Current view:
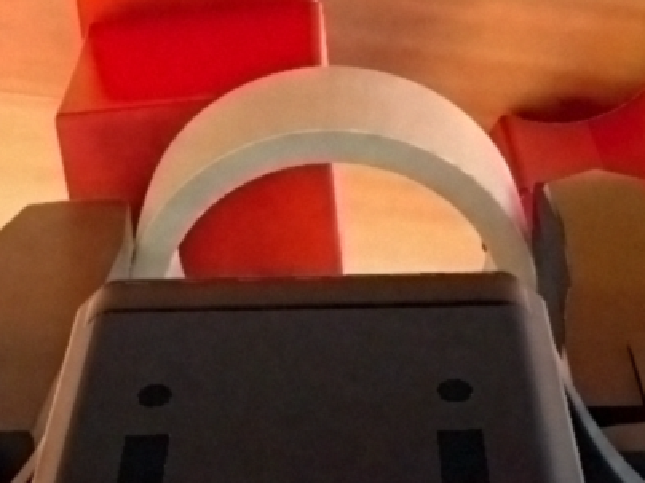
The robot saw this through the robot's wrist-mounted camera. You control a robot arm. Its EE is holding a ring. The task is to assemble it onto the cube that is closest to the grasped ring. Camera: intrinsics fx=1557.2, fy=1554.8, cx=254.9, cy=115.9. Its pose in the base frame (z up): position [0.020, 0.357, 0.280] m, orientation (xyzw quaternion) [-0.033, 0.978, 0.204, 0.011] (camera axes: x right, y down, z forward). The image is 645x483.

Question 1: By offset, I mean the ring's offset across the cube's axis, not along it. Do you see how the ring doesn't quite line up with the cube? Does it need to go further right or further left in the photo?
It needs to go further left.
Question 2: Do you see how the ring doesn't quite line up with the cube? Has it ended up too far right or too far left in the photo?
It's ended up too far right.
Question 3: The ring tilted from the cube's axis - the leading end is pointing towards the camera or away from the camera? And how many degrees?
Towards, 2°
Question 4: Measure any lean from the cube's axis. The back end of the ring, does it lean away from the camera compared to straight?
Yes
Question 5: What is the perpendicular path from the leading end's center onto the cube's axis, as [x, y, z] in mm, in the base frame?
[13.9, 1.4, 0.0]
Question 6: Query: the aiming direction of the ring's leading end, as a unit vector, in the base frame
[-0.01, -0.04, -1.00]
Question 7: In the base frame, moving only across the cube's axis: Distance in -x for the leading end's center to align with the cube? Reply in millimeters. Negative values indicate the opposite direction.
-13.9
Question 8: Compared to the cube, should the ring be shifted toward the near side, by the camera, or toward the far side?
Toward the far side, 1.3 mm.
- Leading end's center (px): (331, 238)
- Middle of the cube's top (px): (203, 225)
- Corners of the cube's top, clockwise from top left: (50, 115), (324, 90), (349, 329), (92, 350)
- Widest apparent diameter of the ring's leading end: 380 px
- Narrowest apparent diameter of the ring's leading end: 329 px
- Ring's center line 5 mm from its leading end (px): (331, 262)
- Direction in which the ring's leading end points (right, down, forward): [0.04, -0.43, 0.90]
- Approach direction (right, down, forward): [0.03, -0.40, 0.92]
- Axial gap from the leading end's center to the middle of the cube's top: 3.6 mm
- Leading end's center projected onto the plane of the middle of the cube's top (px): (331, 222)
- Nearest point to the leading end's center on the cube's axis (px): (201, 240)
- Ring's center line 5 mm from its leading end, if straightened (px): (332, 260)
